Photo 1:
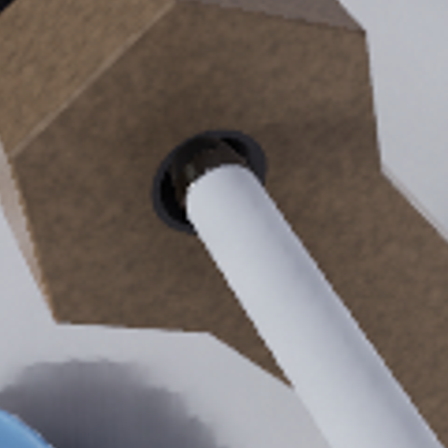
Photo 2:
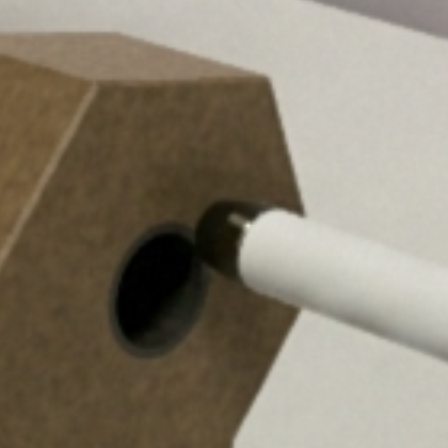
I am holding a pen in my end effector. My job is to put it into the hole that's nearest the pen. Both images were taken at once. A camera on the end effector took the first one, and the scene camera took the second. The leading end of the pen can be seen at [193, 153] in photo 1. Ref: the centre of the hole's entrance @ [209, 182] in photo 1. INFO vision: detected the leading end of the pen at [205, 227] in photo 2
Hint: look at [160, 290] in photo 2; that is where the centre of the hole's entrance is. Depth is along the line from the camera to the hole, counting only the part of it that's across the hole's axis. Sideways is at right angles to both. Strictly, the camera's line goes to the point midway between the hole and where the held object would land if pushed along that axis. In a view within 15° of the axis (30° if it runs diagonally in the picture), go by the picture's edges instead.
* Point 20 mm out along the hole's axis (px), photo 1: [275, 280]
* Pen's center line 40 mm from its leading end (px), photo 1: [339, 377]
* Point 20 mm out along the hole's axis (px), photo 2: [301, 341]
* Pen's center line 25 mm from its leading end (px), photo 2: [384, 293]
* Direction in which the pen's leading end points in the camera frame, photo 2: [-0.76, -0.27, 0.60]
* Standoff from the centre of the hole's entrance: 3.4 mm
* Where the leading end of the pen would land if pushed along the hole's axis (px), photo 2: [182, 219]
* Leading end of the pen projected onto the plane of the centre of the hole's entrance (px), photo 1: [183, 138]

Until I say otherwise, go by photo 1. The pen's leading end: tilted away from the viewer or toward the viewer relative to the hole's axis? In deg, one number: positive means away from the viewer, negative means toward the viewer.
-1

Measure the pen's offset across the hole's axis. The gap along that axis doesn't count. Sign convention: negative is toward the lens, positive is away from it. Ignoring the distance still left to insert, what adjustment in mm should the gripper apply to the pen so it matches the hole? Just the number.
7.8

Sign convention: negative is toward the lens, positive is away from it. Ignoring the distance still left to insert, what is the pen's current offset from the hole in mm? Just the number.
-7.8
